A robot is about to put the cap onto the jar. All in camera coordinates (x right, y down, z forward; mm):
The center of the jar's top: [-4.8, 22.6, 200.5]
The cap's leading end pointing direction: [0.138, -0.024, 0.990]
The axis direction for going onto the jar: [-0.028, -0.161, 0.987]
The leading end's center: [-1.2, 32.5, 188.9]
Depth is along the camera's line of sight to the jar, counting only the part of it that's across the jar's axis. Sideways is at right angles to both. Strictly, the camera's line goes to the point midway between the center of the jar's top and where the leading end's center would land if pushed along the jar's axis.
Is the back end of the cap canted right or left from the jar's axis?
Left
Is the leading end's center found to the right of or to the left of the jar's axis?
Right
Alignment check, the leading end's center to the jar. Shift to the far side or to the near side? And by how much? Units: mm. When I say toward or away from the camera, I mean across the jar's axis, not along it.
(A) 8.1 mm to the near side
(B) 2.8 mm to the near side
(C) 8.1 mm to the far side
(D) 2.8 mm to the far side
A
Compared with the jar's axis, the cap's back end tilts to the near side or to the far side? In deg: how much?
Near side, 8°
